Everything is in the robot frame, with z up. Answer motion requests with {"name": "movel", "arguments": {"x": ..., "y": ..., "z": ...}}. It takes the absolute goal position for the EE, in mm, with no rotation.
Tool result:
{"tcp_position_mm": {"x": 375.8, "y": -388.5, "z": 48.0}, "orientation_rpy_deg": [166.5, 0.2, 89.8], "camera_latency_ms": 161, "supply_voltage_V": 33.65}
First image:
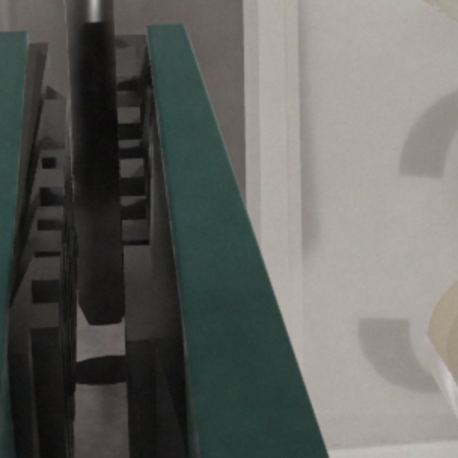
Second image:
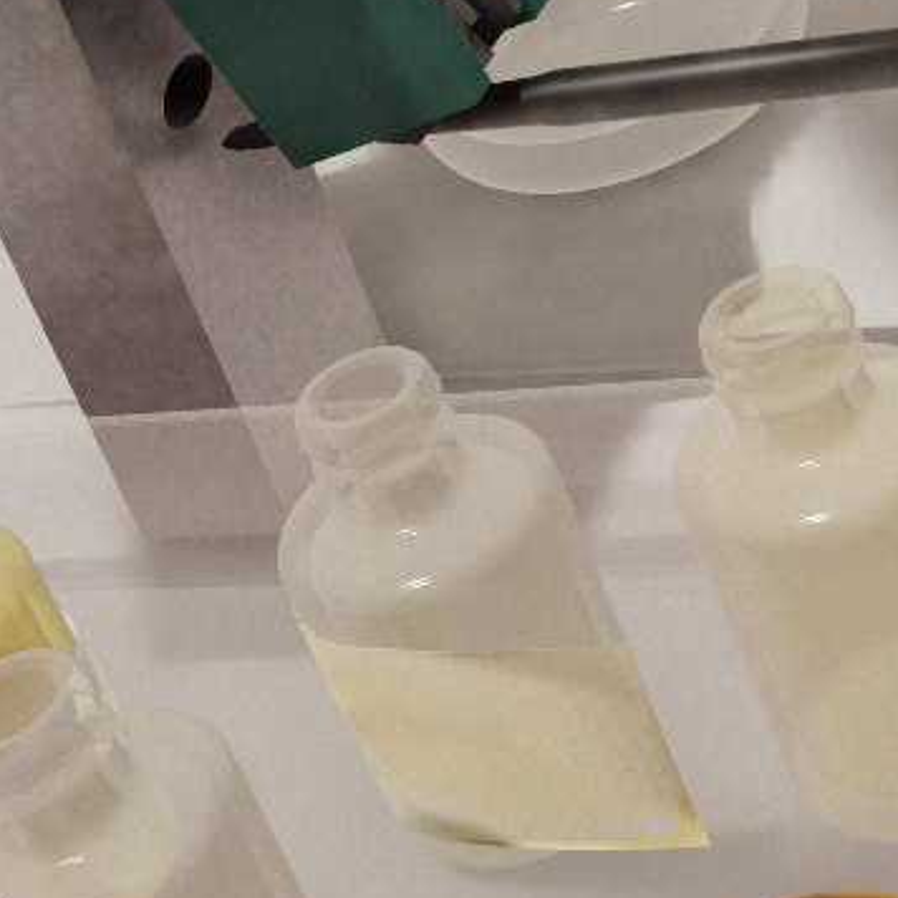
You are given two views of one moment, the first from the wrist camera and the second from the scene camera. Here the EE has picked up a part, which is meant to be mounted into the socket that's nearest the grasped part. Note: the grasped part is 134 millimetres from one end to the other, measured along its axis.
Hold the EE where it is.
{"name": "movel", "arguments": {"x": 375.8, "y": -388.5, "z": 48.0}}
